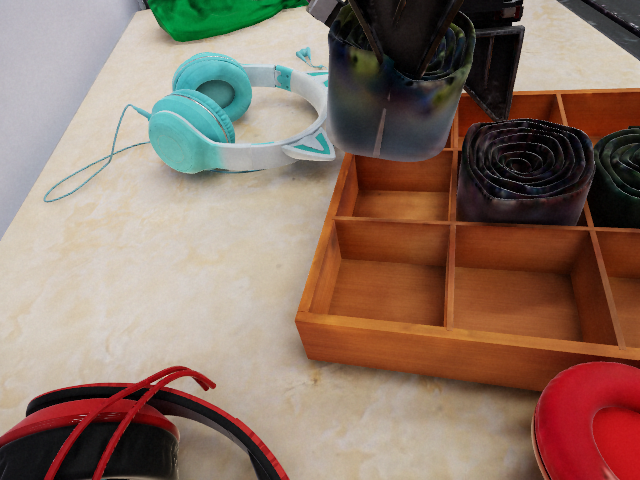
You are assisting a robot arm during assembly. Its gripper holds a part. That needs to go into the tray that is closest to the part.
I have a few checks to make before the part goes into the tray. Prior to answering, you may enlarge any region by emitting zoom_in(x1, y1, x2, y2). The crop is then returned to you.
zoom_in(270, 30, 530, 290)
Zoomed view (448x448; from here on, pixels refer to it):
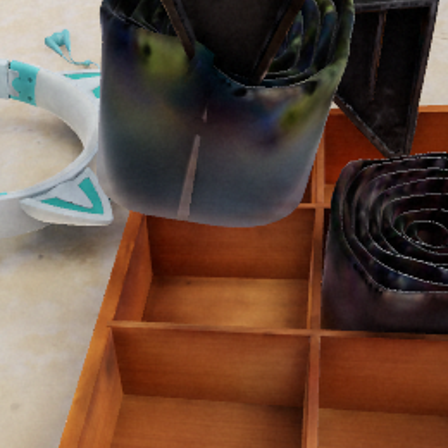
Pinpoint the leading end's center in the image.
(202,159)
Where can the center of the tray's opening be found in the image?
(218,262)
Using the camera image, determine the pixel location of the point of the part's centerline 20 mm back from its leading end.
(210,115)
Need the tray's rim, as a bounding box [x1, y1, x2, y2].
[111, 207, 315, 330]
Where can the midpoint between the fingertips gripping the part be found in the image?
(216,31)
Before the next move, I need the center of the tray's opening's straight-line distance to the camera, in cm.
34.0 cm
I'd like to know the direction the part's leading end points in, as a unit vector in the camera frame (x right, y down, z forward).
[-0.02, 0.62, 0.79]
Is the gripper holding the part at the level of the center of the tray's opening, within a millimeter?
No
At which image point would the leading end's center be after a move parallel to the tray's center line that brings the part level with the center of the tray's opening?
(207,263)
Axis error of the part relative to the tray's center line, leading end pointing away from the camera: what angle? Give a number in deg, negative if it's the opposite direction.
+4.3
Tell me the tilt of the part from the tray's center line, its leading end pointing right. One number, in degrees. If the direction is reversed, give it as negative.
-10.6
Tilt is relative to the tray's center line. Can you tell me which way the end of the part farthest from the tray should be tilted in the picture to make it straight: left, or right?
Left
